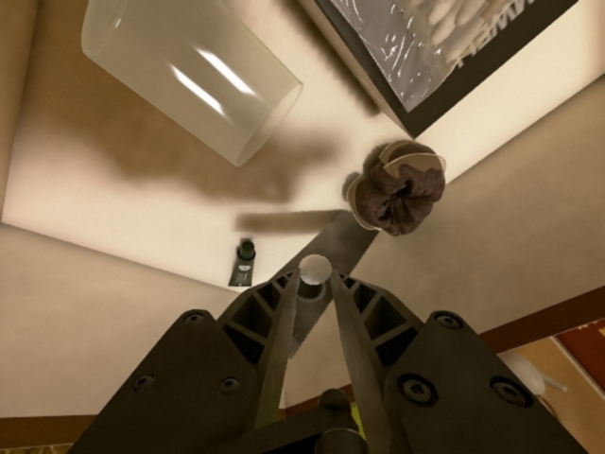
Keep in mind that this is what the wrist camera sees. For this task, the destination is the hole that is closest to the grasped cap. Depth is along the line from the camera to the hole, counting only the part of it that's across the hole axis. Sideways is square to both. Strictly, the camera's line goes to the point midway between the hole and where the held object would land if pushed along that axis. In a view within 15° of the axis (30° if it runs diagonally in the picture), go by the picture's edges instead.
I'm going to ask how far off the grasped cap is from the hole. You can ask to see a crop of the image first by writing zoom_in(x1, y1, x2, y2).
zoom_in(250, 220, 350, 320)
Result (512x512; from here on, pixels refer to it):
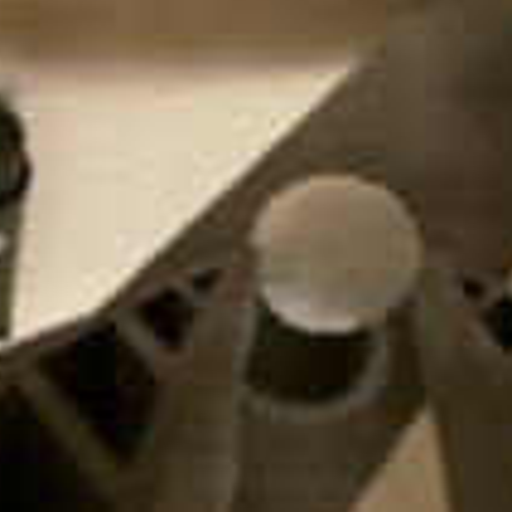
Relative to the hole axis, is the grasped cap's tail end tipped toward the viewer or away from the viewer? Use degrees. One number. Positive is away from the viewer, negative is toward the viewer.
-33.8
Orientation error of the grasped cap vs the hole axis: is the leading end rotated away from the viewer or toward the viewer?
away
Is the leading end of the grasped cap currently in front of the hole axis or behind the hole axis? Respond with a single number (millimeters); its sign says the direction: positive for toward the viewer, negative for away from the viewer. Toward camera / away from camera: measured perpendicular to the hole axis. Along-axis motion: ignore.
-0.3
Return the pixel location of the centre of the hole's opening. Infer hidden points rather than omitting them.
(291, 327)
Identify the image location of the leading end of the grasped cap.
(323, 254)
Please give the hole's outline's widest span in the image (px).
173
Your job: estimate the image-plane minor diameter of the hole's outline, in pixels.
138
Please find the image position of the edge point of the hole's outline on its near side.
(258, 393)
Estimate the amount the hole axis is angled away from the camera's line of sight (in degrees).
37.5
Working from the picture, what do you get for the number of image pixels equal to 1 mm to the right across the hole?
9.3
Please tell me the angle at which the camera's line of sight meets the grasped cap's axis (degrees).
13.1
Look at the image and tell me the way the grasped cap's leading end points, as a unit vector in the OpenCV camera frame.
[-0.18, 0.20, 0.96]
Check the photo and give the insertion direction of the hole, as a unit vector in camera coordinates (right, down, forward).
[-0.27, 0.71, 0.65]
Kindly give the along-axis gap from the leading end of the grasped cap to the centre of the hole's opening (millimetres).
12.6
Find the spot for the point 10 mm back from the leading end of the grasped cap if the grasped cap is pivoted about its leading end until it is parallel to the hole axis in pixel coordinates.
(354, 192)
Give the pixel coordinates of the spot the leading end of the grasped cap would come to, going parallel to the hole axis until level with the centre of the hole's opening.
(289, 323)
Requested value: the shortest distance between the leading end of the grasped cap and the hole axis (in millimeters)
0.5
